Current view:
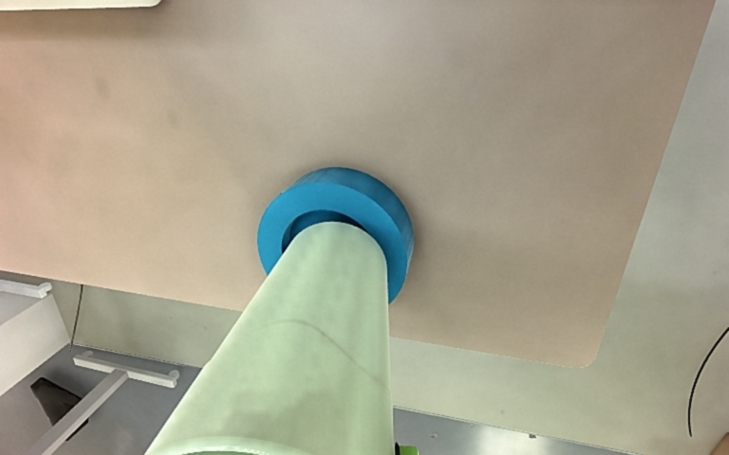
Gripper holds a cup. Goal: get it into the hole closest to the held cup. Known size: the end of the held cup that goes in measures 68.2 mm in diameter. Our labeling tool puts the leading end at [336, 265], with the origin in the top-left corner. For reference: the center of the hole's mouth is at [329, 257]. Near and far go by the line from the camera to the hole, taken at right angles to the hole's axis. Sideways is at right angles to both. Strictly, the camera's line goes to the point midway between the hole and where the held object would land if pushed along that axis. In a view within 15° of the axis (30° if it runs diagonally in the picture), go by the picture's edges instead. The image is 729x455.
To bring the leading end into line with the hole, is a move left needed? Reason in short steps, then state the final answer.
Leading end at [336, 265], hole at [329, 257]
Gap along the axis ≈ 6.3 mm
Pushed straight in, it lands at [339, 260]
Its miss has a component of 10.4 px right
Scale that way ≈ 1.48 px/mm
Offset = 10.4 / 1.48 = 7.0 mm
Answer: Yes
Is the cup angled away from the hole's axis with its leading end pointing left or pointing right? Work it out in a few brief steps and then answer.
Leading end at [336, 265]
50 mm back along its center line: [322, 313]
If it were straight, that would be at [310, 310]
The difference has a component of 12.6 px right
At about 1.8 px/mm, that's 12.6 / 1.8 = 7.0 mm
Its rear end leans asin(7.0 / 50) = 8° that way, so its leading end points left
Answer: Left
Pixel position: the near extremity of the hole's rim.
[352, 218]
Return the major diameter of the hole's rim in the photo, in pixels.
102
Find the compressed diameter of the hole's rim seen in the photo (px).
84
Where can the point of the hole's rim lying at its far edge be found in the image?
[308, 291]
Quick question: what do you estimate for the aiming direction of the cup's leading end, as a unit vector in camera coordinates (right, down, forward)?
[0.09, -0.46, 0.89]
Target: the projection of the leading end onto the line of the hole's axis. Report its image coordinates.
[326, 261]
